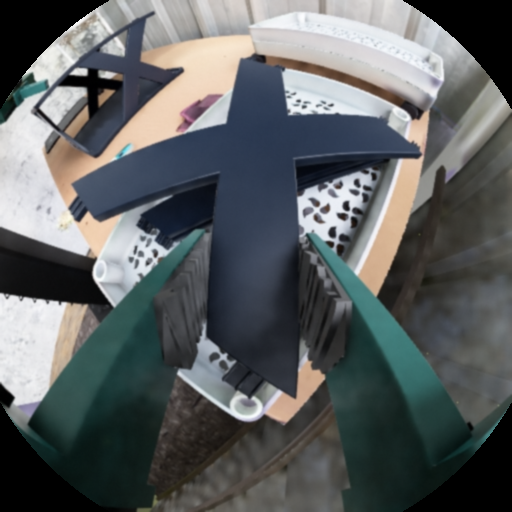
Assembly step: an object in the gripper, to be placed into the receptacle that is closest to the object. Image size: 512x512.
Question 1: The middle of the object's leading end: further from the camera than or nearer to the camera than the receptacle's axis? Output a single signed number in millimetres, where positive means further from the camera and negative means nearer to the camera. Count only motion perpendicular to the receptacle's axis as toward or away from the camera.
-17.1
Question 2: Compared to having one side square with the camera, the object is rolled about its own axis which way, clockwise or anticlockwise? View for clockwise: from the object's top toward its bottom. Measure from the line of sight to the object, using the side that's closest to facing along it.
Clockwise
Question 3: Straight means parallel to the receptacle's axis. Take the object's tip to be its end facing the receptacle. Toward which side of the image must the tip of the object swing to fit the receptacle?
Right
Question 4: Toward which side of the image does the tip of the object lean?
Left
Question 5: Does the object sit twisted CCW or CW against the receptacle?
It sits twisted 5° CW.
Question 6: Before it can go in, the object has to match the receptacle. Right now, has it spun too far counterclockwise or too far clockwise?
clockwise
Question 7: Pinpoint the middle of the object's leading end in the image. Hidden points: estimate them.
(257, 148)
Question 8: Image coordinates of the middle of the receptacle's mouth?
(260, 166)
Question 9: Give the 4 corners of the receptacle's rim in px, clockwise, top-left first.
(263, 66), (409, 114), (250, 421), (92, 273)
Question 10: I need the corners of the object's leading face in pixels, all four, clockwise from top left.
(67, 201), (247, 61), (418, 153), (277, 409)
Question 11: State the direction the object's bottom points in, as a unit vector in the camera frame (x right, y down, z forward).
[-0.03, 0.23, 0.97]
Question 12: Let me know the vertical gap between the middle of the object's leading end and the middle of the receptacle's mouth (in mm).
35.9 mm
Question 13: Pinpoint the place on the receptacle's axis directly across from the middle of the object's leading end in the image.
(250, 128)
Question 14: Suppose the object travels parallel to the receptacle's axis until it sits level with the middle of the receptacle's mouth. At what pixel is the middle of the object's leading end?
(266, 186)
